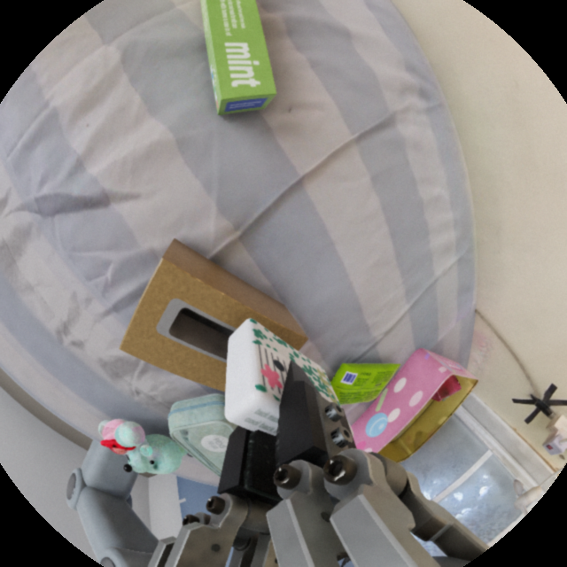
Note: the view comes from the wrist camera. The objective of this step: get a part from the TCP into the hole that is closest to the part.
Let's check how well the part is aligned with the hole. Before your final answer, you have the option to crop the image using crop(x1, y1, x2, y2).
crop(110, 160, 410, 460)
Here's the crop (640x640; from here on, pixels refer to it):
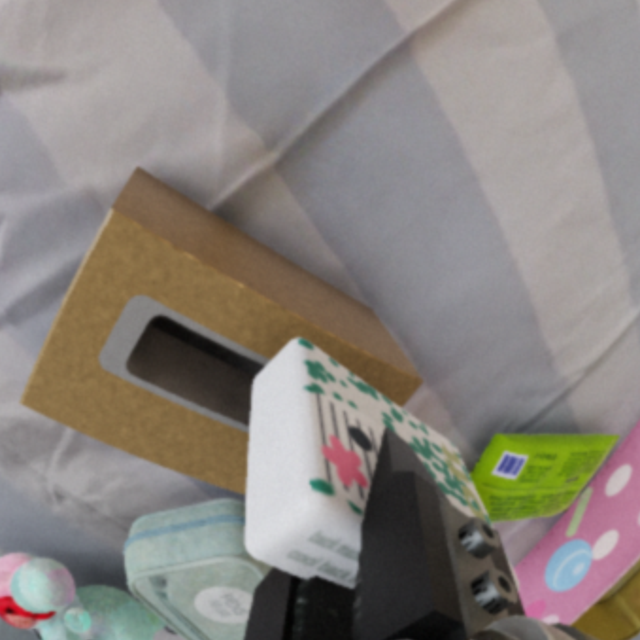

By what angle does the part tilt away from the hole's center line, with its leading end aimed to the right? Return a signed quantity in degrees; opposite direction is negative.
9

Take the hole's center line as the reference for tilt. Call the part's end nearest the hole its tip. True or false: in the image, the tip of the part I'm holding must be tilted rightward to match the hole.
False

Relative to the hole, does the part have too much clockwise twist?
Yes.

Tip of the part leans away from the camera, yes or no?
Yes

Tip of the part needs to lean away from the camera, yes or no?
No

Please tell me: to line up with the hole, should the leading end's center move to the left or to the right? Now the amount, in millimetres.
Left, 29.5 mm
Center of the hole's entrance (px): [234, 387]
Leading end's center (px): [361, 416]
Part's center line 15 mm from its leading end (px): [371, 456]
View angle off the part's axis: 39°
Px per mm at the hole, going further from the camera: 3.0
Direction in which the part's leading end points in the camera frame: [-0.16, -0.35, 0.92]
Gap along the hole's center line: 21.5 mm
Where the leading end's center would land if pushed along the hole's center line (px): [338, 369]
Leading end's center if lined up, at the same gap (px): [243, 439]
